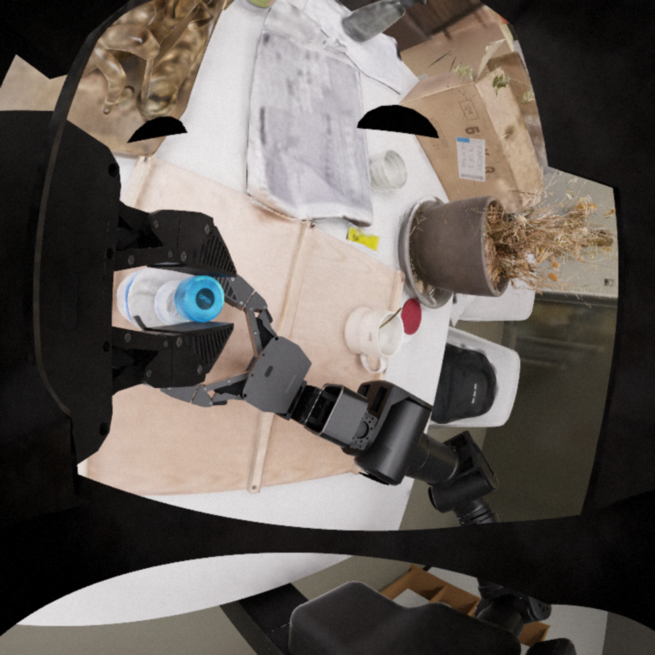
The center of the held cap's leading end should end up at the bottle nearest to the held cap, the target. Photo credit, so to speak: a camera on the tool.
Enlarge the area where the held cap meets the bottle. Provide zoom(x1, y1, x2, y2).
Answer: zoom(140, 250, 250, 360)
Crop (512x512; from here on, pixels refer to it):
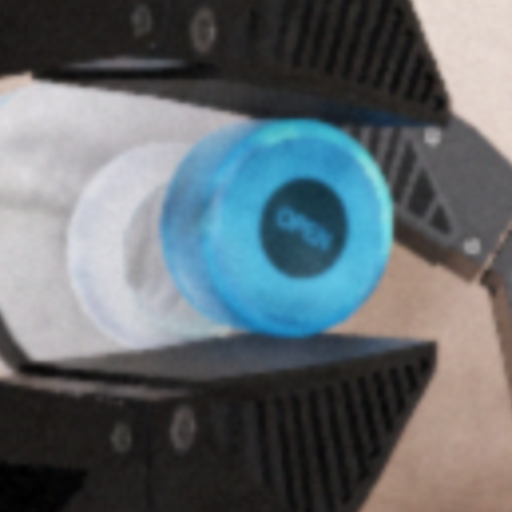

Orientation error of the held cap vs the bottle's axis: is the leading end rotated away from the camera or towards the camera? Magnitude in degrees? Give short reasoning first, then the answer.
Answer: Leading end at [254, 225]
10 mm back along its center line: [282, 227]
If it were straight, that would be at [276, 227]
The difference has a component of 6.8 px away from the camera
At about 6.51 px/mm, that's 6.8 / 6.51 = 1.0 mm
Its tail end leans asin(1.0 / 10) = 6° that way, so its leading end points towards the camera
Final answer: 6° towards

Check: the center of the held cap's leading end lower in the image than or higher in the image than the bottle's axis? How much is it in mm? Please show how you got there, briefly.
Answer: Leading end at [254, 225], bottle at [195, 253]
Gap along the axis ≈ 3.9 mm
Pushed straight on, it lands at [246, 224]
Its miss has a component of 35.8 px up in the image
Scale that way ≈ 6.76 px/mm
Offset = 35.8 / 6.76 = 5.3 mm
Final answer: 5.3 mm higher

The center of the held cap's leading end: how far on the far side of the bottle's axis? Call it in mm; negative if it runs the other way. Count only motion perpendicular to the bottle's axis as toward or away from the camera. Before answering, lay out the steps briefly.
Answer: Leading end at [254, 225], bottle at [195, 253]
Gap along the axis ≈ 3.9 mm
Pushed straight on, it lands at [246, 224]
Its miss has a component of 46.0 px away from the camera
Scale that way ≈ 6.25 px/mm
Offset = 46.0 / 6.25 = 7.4 mm
Final answer: 7.4
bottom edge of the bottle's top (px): [184, 338]
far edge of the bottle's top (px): [273, 263]
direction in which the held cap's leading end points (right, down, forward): [-0.74, -0.10, 0.66]
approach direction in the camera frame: [-0.67, -0.11, 0.73]
